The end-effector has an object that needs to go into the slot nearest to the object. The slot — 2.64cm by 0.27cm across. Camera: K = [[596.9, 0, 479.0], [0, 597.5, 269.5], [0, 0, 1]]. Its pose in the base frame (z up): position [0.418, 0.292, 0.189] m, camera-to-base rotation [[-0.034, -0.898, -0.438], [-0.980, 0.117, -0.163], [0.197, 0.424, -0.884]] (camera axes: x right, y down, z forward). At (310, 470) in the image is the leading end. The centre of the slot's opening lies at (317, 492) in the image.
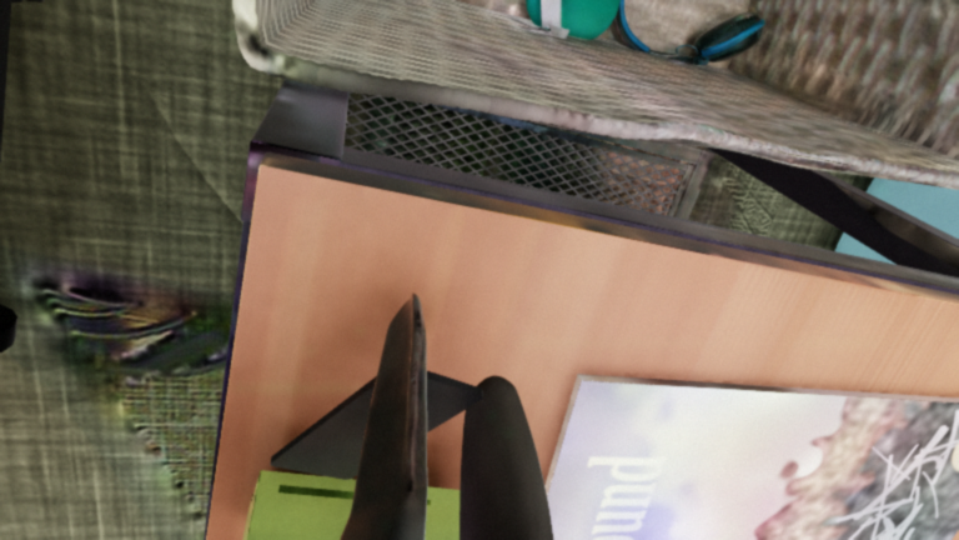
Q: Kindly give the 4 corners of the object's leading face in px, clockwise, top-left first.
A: (269, 459), (348, 473), (348, 480), (268, 466)
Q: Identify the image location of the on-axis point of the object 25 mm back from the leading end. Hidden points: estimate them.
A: (352, 441)
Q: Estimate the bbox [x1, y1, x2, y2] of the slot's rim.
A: [278, 484, 355, 499]
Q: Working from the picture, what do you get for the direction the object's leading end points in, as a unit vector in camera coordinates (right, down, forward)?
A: [-0.63, 0.51, 0.59]
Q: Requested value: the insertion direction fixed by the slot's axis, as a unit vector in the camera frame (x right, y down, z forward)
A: [-0.37, 0.62, 0.70]
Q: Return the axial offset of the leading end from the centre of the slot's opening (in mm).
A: 36.2
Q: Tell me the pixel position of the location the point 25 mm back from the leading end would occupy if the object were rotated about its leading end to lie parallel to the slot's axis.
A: (325, 434)
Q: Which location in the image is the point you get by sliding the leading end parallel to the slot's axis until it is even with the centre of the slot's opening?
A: (292, 511)
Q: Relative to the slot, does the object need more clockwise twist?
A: Yes.
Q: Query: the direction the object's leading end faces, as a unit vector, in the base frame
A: [-0.69, 0.58, -0.43]
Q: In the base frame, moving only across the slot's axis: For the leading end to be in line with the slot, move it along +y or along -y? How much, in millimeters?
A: 8.3 mm -y
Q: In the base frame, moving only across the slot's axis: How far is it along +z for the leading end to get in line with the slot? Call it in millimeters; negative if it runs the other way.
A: -6.3
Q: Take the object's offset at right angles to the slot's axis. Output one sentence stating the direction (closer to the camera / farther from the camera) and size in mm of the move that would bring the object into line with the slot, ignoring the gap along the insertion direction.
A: Move it 9.0 mm farther from the camera.
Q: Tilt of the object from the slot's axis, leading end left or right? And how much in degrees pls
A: 16.9 degrees left
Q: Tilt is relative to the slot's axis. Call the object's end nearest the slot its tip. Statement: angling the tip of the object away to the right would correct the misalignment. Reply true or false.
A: true
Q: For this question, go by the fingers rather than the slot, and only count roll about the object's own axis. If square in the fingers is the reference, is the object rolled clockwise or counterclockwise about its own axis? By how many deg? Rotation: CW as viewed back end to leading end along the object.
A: 1.1 degrees counterclockwise
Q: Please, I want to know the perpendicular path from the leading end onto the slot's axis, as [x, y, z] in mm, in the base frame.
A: [0.1, -8.3, -6.3]
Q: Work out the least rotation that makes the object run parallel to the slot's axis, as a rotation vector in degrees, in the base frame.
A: [-6, 4, 16]
